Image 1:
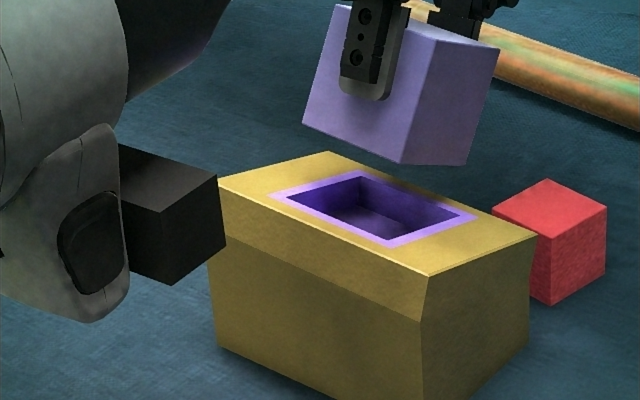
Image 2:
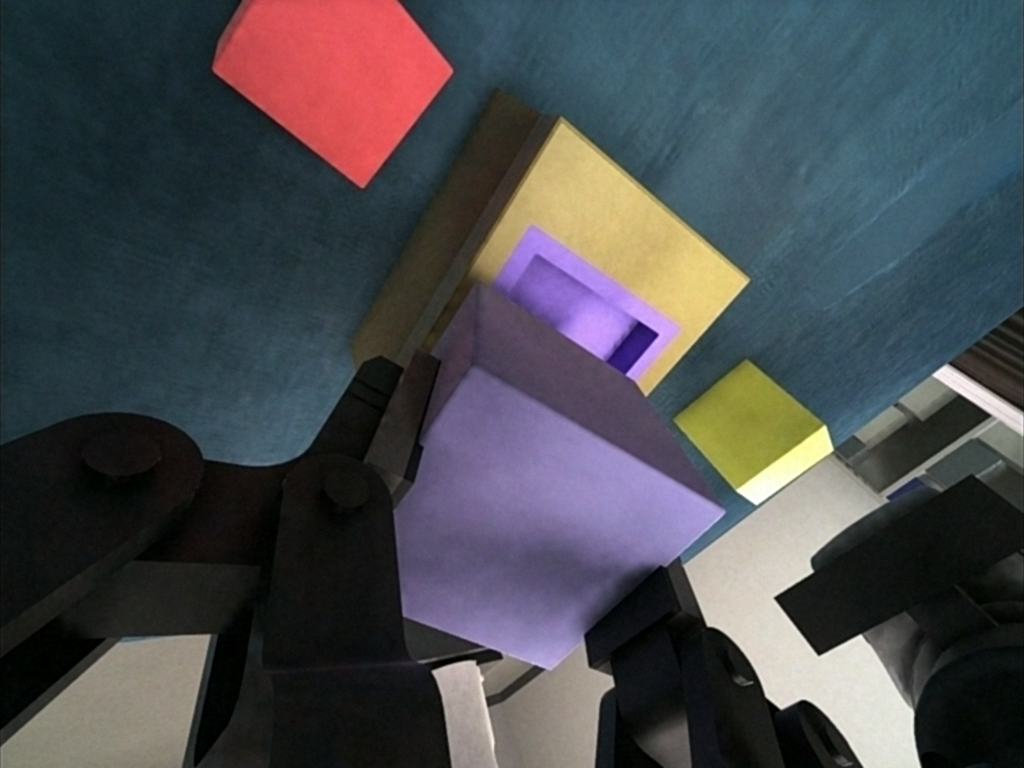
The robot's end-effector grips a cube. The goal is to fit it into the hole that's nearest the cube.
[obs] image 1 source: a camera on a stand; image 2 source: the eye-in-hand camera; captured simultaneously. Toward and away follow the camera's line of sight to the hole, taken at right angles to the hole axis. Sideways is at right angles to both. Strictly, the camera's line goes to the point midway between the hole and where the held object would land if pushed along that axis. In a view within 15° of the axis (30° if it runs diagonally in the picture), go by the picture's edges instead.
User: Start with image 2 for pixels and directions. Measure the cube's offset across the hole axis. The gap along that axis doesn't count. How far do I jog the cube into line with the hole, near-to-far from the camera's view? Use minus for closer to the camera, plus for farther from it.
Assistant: +6.7 mm
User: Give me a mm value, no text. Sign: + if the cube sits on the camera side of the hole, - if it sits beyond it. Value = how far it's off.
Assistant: 6.7
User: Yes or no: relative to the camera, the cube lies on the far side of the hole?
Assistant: No
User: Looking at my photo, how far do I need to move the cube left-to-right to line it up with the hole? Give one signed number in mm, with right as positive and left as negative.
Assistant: +17.3 mm
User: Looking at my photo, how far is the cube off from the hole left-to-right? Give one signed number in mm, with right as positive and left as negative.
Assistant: -17.3 mm
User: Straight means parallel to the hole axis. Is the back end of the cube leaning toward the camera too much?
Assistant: Yes
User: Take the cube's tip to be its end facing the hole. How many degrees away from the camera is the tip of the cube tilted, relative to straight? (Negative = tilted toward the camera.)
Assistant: 9°
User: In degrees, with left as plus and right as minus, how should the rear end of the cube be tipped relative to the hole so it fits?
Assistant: -5°
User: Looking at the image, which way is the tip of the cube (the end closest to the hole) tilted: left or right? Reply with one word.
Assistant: right
